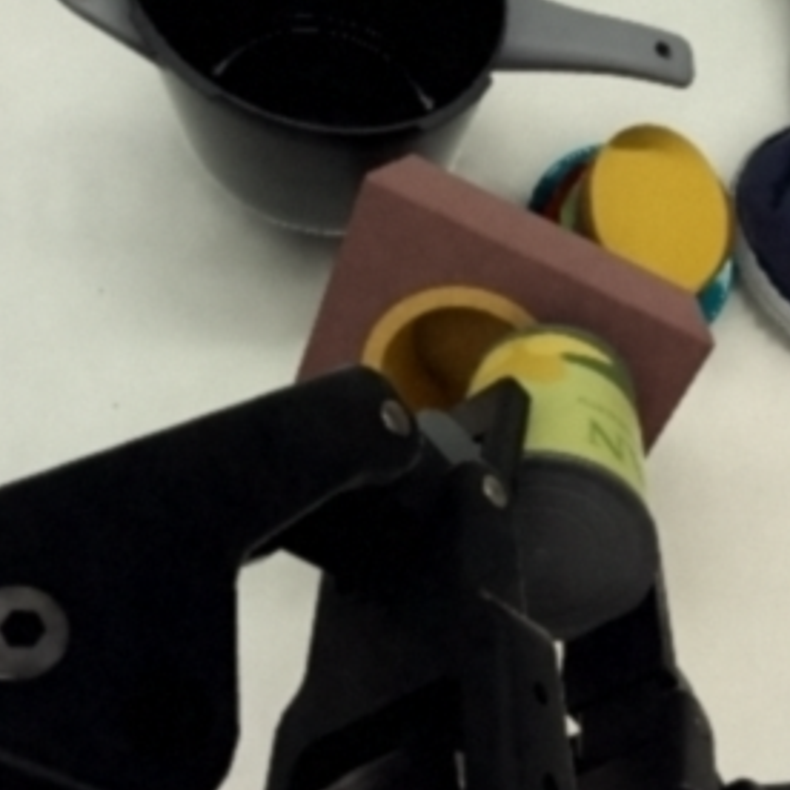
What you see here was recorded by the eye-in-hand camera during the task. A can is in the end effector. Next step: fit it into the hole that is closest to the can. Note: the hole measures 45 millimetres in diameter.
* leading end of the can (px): (551, 402)
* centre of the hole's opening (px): (463, 387)
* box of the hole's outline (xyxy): [379, 306, 546, 460]
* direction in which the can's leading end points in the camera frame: [0.02, -0.46, 0.89]
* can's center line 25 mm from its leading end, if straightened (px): (544, 448)
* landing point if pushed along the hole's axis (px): (552, 394)
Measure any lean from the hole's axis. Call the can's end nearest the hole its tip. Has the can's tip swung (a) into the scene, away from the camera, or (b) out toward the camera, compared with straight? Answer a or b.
b
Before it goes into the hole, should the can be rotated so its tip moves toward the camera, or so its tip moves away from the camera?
It should be rotated so its tip moves away from the camera.
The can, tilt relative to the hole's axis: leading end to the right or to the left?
left
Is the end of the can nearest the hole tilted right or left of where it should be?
left
